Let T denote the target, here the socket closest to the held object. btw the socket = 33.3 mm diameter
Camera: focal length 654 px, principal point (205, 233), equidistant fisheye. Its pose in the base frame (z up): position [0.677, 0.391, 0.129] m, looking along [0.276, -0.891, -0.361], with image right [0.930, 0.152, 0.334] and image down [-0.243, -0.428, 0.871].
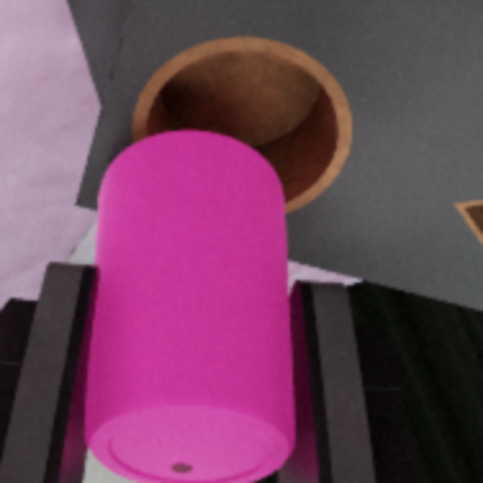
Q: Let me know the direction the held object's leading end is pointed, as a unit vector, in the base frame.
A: [0.38, -0.32, -0.87]
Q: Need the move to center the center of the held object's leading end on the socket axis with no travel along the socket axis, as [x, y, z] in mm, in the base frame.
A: [8.1, 10.3, -1.2]
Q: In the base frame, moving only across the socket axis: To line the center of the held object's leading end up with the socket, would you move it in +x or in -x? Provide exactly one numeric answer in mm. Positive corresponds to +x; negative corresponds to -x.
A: 8.1
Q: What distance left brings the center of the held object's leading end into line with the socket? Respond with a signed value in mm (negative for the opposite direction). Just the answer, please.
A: -8.8
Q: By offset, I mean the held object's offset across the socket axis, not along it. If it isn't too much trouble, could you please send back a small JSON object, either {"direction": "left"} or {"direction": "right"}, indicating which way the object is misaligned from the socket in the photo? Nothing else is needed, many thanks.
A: {"direction": "left"}
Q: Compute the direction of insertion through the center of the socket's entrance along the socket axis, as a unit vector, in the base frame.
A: [0.38, -0.39, -0.84]
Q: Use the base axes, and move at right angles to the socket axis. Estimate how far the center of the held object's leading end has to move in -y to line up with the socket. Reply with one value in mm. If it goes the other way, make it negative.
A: -10.3
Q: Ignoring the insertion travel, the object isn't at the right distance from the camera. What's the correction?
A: Bring it closer to the camera.
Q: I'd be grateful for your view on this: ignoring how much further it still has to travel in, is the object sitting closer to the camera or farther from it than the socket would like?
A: farther
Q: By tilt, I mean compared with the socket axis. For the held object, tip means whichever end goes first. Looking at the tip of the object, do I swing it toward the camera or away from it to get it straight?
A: Away
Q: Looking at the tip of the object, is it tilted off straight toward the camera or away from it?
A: Toward
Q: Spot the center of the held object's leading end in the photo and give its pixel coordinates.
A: (191, 203)
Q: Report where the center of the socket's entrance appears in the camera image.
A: (242, 137)
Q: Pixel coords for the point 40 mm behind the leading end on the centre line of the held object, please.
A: (183, 407)
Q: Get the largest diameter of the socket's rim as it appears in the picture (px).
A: 192 px
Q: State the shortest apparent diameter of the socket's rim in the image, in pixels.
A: 160 px
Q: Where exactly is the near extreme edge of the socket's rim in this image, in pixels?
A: (245, 49)
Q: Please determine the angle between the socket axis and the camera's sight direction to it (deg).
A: 32 degrees
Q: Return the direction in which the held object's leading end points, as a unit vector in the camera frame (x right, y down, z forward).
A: [0.01, -0.71, 0.70]
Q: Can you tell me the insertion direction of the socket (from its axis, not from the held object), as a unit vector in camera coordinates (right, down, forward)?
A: [0.02, -0.65, 0.76]
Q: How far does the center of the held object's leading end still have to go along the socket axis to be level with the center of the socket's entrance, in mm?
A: 6.0 mm
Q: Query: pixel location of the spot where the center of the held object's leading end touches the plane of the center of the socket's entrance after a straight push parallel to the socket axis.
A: (192, 182)
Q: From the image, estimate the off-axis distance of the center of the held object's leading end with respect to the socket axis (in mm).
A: 13.2 mm
